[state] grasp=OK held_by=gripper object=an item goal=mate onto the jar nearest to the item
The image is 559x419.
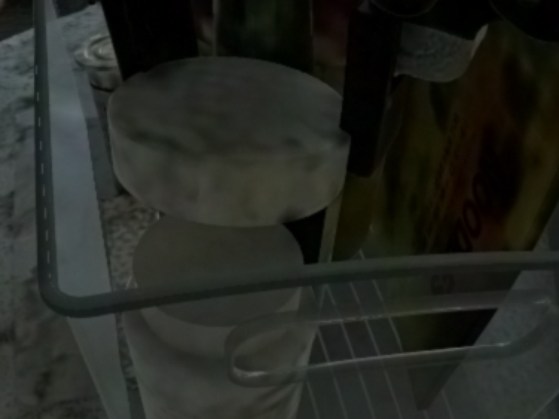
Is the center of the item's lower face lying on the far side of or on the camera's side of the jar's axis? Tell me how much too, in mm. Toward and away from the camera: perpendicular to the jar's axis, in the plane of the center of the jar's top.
far side, 2.3 mm
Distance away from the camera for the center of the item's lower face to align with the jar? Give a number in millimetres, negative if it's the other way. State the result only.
-2.3
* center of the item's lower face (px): (229, 158)
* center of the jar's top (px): (217, 258)
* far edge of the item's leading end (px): (224, 105)
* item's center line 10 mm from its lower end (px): (230, 116)
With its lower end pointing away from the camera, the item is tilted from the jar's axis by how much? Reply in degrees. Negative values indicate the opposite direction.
-5
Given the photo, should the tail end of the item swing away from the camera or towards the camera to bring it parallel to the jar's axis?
towards
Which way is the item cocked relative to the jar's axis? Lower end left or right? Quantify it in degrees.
left, 3°
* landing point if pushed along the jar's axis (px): (231, 251)
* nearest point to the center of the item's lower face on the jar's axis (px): (213, 164)
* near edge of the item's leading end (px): (233, 228)
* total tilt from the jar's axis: 6°
